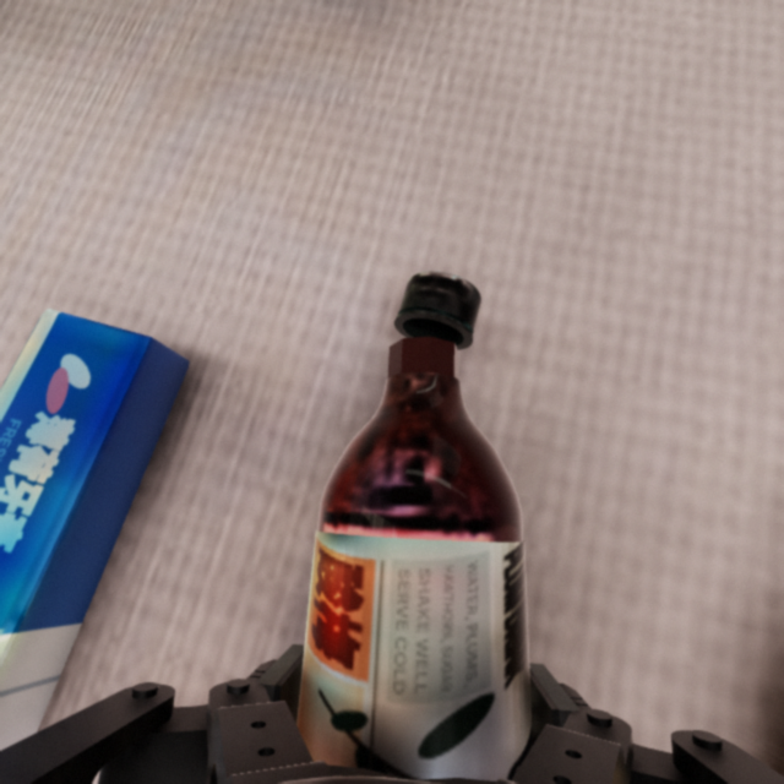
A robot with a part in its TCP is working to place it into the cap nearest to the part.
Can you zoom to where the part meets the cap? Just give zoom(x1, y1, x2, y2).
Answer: zoom(150, 200, 540, 590)
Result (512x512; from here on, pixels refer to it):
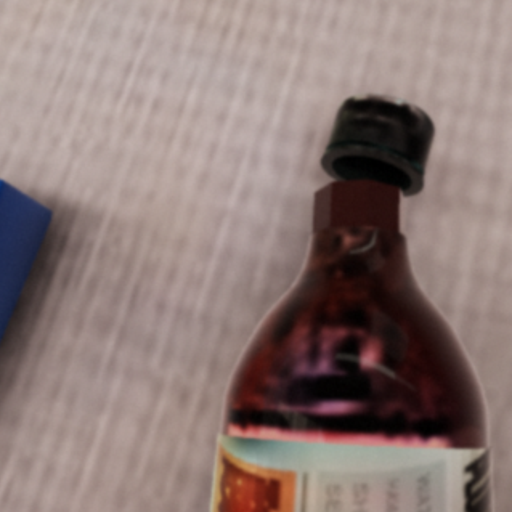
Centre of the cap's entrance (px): (371, 174)
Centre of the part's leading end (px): (360, 196)
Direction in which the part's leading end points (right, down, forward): [0.05, -0.96, 0.27]
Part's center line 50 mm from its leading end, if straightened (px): (307, 384)
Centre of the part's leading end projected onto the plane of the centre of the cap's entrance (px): (369, 161)
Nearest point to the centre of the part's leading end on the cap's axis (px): (362, 207)
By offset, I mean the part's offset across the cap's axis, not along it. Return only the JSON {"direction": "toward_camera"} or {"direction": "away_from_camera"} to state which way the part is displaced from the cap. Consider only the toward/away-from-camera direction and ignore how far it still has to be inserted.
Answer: {"direction": "toward_camera"}
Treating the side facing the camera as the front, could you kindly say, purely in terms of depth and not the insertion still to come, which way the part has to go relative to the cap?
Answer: Toward the back
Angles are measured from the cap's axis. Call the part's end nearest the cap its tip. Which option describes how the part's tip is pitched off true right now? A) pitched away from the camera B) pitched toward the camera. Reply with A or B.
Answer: A
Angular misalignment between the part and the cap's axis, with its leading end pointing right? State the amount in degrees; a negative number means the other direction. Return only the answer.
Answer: -13
